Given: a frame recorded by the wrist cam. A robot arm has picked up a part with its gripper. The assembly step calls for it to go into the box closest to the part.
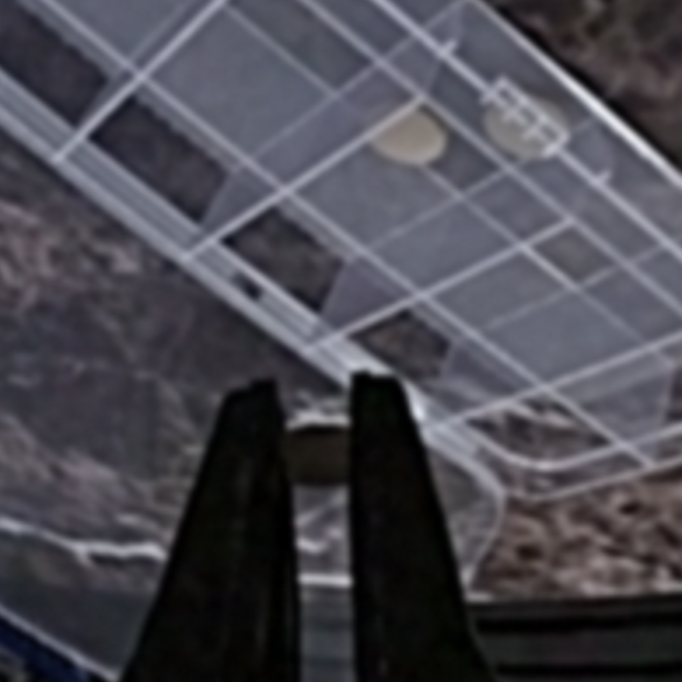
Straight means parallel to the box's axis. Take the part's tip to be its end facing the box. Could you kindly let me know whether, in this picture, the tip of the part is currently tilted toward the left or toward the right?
The tip is tilted toward the left.
